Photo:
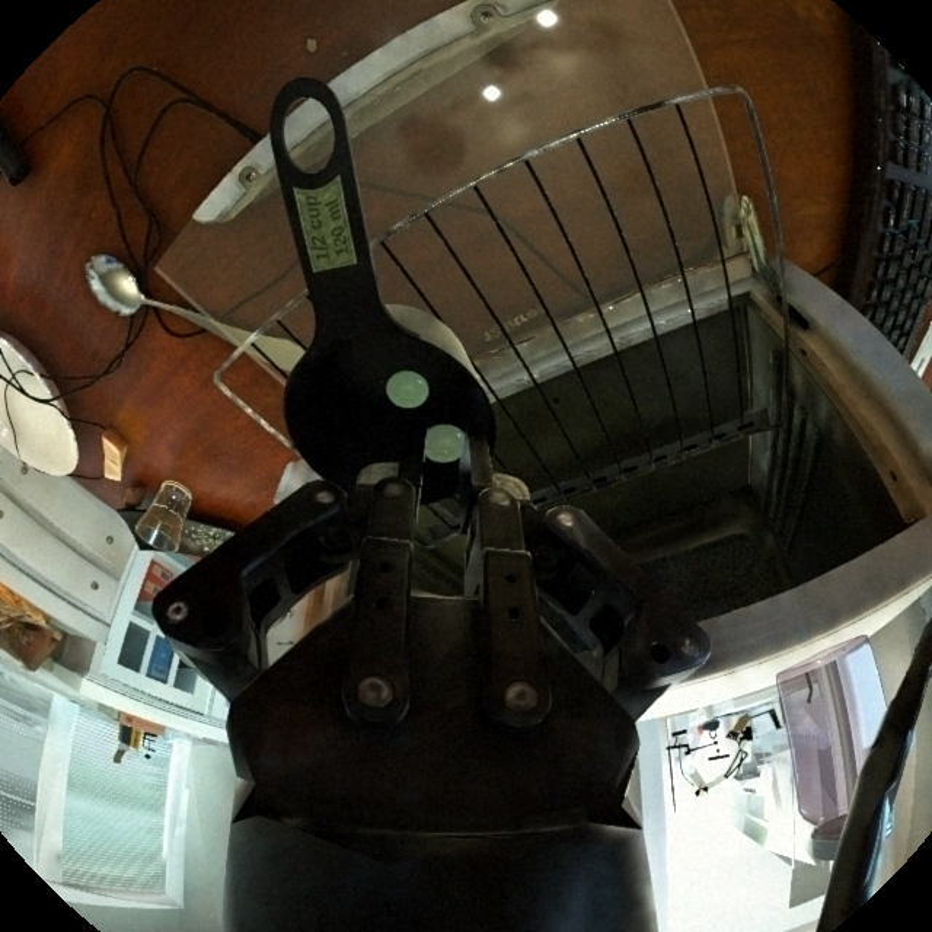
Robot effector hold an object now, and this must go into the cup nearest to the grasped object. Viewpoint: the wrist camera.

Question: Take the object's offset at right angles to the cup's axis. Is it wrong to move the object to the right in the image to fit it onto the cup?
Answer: Yes
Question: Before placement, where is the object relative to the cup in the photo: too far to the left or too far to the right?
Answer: It's too far to the right.
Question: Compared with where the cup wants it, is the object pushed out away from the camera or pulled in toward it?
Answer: Pulled in
